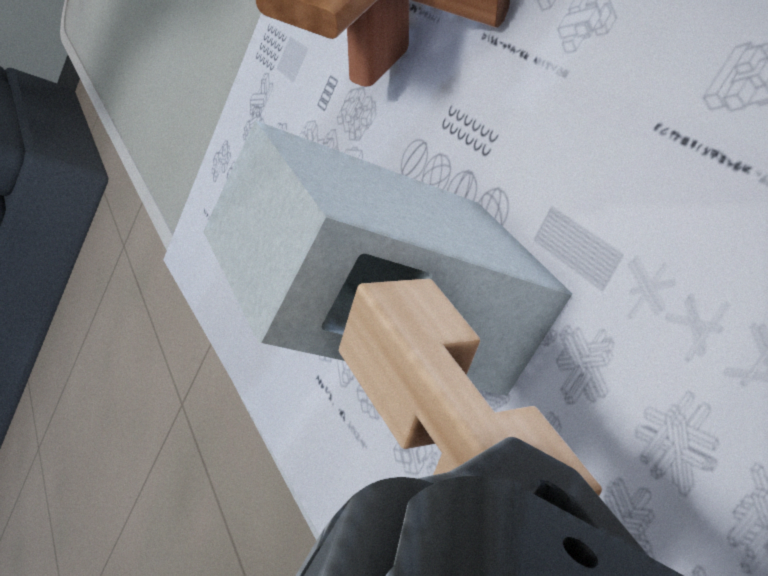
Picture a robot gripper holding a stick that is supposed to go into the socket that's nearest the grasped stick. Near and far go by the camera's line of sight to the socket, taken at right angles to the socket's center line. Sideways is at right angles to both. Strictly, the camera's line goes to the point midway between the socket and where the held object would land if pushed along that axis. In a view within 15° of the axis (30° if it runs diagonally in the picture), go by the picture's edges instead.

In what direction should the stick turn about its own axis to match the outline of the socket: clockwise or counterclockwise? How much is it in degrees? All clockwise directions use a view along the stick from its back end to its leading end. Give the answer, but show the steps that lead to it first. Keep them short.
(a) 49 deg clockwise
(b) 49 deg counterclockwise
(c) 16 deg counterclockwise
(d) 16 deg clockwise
Across its leading end, its midline runs from (345, 317) to (420, 310)
Matched to the socket, that would run from (350, 307) to (415, 319)
So it's rolled about 16° counterclockwise
Final answer: d
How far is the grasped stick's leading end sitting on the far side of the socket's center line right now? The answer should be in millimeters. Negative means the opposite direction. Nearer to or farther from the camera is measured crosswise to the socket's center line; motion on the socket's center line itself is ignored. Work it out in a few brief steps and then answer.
Leading end at (383, 313), socket at (377, 301)
Gap along the axis ≈ 6.5 mm
Pushed straight in, it lands at (372, 297)
Its miss has a component of 5.7 px towards the camera
Scale that way ≈ 3.41 px/mm
Offset = 5.7 / 3.41 = 1.7 mm
Final answer: -1.7
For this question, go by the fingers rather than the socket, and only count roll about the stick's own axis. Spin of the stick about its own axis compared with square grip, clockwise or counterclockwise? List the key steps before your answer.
Across its leading end, its midline runs from (345, 317) to (420, 310)
Square in the fingers, that would run from (350, 307) to (415, 319)
So it's rolled about 15° counterclockwise
Final answer: counterclockwise
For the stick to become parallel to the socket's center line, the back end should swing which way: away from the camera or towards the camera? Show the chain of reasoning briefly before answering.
Leading end at (383, 313)
30 mm back along its center line: (452, 408)
If it were straight, that would be at (444, 398)
The difference has a component of 13.4 px away from the camera
At about 3.46 px/mm, that's 13.4 / 3.46 = 3.9 mm
Its back end leans asin(3.9 / 30) = 7° that way, so its leading end points towards the camera
Final answer: towards
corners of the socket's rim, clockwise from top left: (360, 252), (434, 274), (392, 346), (319, 329)
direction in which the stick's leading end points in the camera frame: [-0.45, -0.59, 0.67]
